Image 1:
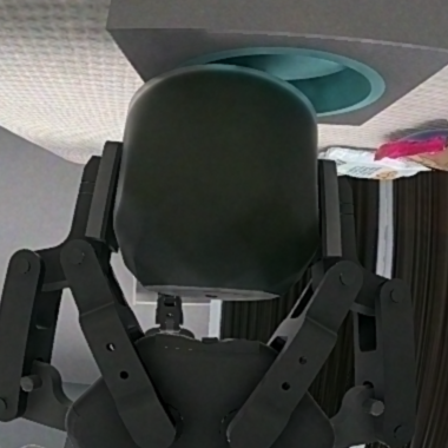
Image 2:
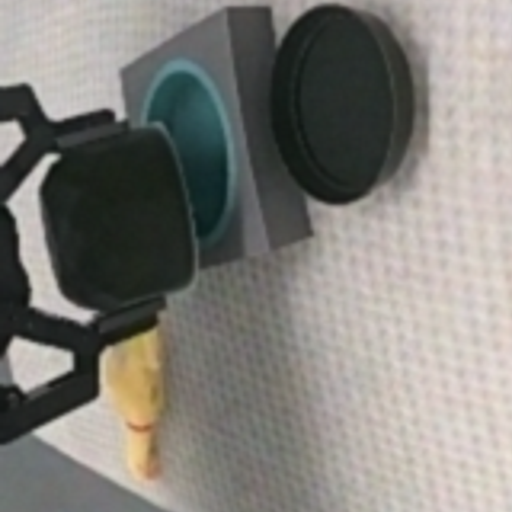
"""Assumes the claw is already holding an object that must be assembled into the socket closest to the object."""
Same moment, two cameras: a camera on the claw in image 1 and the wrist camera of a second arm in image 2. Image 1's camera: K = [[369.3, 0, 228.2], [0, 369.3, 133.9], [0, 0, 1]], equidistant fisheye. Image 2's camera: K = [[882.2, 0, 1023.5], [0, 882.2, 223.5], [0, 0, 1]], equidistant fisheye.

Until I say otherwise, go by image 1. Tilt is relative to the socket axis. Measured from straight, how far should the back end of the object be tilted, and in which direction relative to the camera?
19°, away from the camera

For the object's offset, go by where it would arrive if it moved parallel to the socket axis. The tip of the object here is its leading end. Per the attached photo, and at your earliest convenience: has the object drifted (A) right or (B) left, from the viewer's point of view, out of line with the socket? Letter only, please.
B

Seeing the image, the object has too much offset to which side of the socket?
The left
